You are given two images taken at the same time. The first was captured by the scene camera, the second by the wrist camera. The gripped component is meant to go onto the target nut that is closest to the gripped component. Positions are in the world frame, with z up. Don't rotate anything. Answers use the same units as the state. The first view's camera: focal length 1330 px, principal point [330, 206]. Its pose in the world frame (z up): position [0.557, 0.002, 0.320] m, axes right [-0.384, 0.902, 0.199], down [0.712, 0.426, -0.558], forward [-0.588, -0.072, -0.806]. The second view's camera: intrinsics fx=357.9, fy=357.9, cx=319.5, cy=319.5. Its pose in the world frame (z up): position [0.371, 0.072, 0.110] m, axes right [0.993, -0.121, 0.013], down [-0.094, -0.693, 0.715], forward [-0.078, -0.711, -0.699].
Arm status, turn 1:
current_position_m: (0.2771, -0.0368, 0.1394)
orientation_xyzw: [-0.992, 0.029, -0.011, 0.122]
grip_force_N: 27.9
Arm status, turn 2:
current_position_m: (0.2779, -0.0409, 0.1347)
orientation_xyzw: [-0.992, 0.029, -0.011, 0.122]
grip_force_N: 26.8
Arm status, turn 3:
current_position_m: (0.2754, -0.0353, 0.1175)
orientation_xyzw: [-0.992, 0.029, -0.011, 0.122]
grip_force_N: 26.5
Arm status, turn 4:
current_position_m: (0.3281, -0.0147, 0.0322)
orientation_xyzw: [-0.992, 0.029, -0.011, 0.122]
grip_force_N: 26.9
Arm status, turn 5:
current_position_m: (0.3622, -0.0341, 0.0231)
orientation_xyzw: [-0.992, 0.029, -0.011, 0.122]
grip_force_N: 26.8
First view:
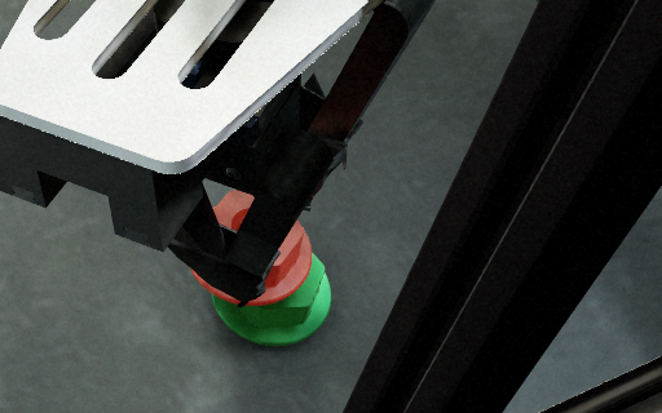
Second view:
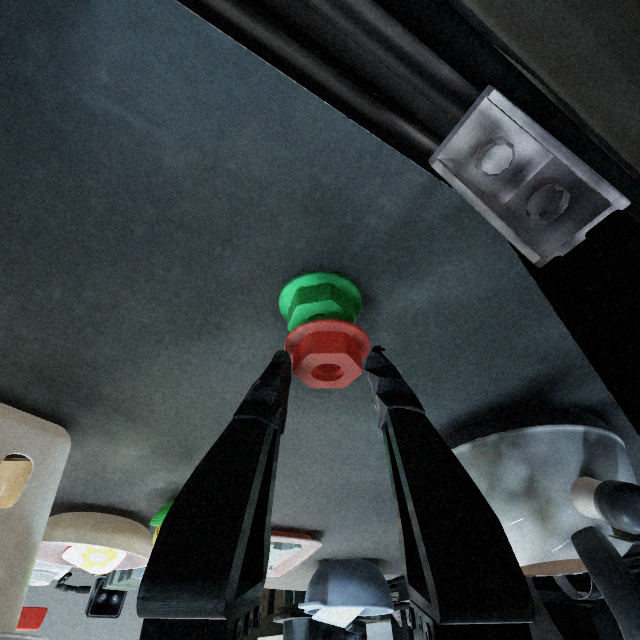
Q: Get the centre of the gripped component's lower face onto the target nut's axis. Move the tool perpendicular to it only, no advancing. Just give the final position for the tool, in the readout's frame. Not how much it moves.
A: (0.3607, -0.0252, 0.0231)
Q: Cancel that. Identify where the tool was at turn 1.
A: (0.2771, -0.0368, 0.1394)
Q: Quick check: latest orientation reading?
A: [-0.992, 0.029, -0.011, 0.122]
